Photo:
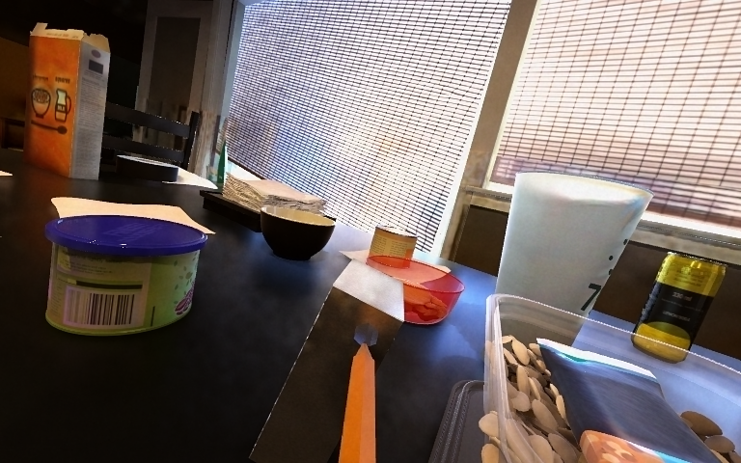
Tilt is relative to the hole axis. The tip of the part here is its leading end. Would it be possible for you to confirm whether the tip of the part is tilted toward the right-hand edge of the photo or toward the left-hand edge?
It is tilted toward the left-hand edge.
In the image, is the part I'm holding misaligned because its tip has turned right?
No
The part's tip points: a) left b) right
a
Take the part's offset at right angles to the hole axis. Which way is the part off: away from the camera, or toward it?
away
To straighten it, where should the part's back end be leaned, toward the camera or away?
It should be leaned away from the camera.
